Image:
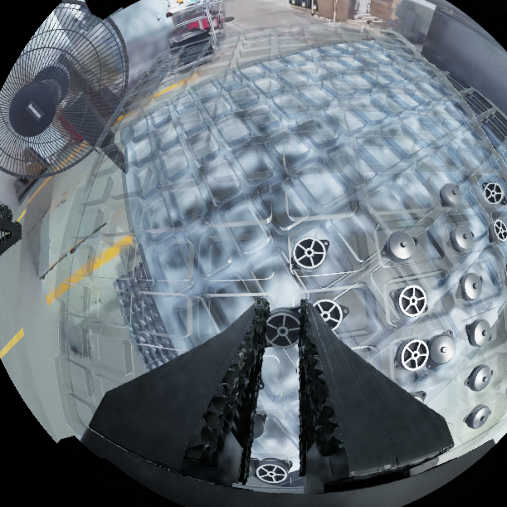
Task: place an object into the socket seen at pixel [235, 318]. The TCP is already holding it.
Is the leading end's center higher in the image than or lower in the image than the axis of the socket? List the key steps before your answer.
Leading end at (283, 325), socket at (235, 318)
Gap along the axis ≈ 5.1 mm
Pushed straight in, it lands at (284, 325)
Its miss has a component of 5.0 px down in the image
Scale that way ≈ 1.95 px/mm
Offset = 5.0 / 1.95 = 2.6 mm
Answer: lower

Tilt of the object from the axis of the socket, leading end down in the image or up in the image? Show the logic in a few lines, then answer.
Leading end at (283, 325)
10 mm back along its center line: (282, 334)
If it were straight, that would be at (281, 327)
The difference has a component of 7.0 px down in the image
At about 2.26 px/mm, that's 7.0 / 2.26 = 3.1 mm
Its back end leans asin(3.1 / 10) = 18° that way, so its leading end points up in the image
Answer: up
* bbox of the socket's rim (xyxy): [198, 291, 278, 343]
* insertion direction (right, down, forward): [0.04, 0.38, 0.92]
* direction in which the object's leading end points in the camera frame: [0.01, 0.08, 1.00]
